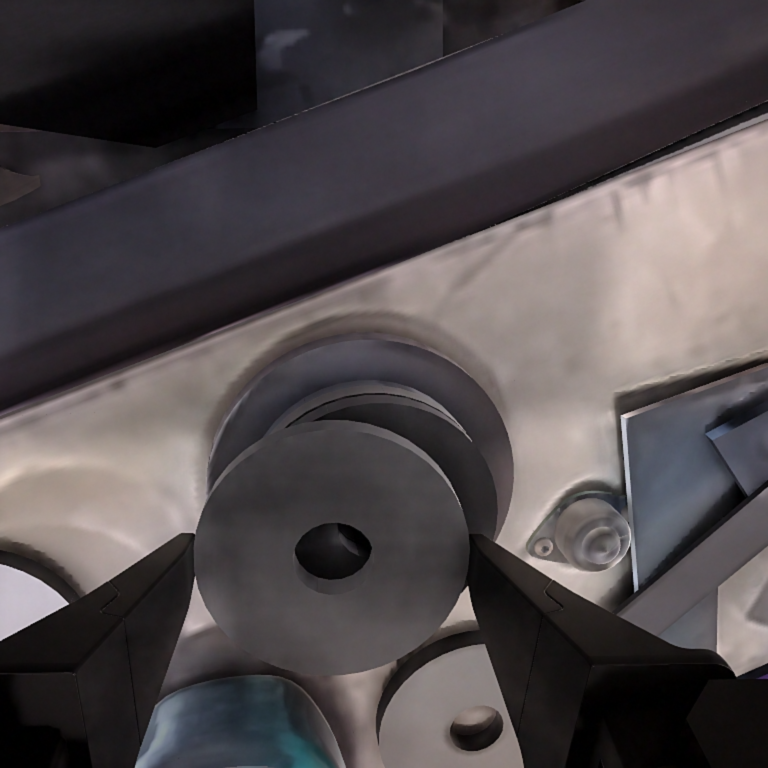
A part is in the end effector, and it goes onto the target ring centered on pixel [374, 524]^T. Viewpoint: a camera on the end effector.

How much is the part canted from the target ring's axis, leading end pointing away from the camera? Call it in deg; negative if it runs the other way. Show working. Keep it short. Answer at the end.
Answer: If it were straight, the part would be seen about 30° from end-on
It's seen about 29° from end-on
Its rear end leans 30 - 29 = 1° closer to the camera, so its leading end points farther from the camera
Final answer: 1
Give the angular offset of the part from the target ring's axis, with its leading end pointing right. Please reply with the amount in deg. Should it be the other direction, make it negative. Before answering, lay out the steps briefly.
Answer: Leading end at (333, 545)
10 mm back along its center line: (333, 564)
If it were straight, that would be at (336, 564)
The difference has a component of 3.2 px left
At about 3.79 px/mm, that's 3.2 / 3.79 = 0.8 mm
Its rear end leans asin(0.8 / 10) = 5° that way, so its leading end points right
Final answer: 5
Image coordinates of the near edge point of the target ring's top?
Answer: (345, 406)
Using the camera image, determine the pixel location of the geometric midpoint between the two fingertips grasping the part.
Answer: (339, 543)
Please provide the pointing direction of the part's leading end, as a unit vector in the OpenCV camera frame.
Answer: [-0.08, -0.28, 0.96]
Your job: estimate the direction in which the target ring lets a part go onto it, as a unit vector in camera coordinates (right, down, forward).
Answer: [-0.16, -0.29, 0.94]
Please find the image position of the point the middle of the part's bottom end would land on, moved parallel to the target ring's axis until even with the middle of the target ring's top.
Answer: (330, 533)
